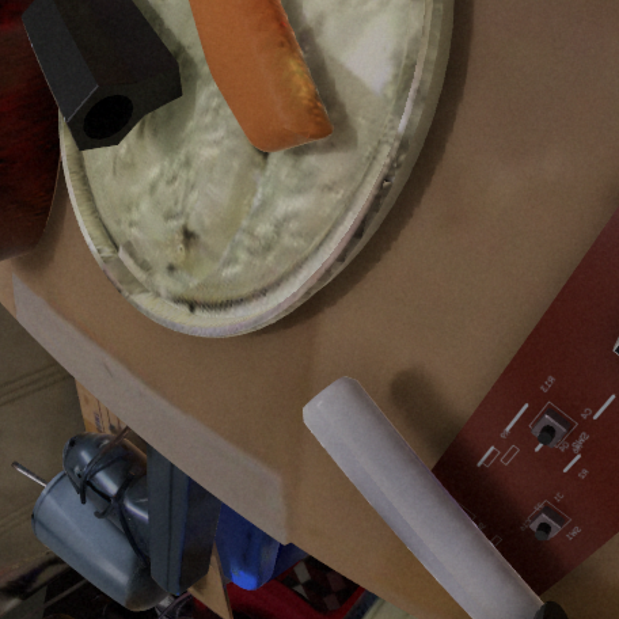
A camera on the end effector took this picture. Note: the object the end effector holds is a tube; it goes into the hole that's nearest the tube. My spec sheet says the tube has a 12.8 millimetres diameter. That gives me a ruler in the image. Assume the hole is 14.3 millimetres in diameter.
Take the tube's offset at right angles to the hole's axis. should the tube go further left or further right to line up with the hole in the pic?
further left

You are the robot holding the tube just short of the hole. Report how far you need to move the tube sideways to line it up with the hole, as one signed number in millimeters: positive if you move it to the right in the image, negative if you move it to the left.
-5.7 mm

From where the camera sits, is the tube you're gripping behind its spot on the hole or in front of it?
In front
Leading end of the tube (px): [323, 392]
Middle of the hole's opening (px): [108, 117]
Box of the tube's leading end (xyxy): [298, 372, 349, 412]
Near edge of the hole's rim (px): [98, 101]
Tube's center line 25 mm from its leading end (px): [406, 494]
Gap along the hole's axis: 91.6 mm
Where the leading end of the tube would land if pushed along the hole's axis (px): [121, 94]
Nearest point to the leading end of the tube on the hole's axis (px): [302, 412]
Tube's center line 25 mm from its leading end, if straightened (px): [405, 495]
